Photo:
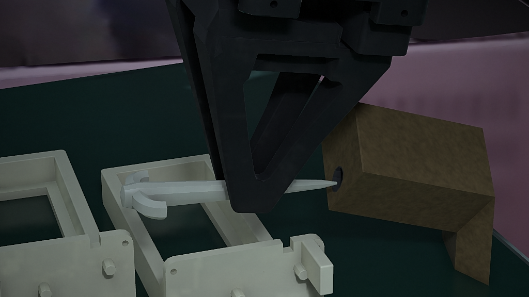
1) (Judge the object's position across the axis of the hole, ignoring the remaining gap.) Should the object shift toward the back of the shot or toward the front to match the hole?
Toward the back

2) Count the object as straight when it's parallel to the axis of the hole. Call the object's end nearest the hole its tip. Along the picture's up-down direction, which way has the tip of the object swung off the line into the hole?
Upward

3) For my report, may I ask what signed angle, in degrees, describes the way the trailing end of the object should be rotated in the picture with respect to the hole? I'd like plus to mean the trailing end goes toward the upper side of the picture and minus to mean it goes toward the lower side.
+13°

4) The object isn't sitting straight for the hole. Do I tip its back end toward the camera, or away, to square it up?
Toward

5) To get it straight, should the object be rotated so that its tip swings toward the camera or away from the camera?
Away from the camera

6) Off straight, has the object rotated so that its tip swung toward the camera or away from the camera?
Toward the camera

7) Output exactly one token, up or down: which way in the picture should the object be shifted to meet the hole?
up
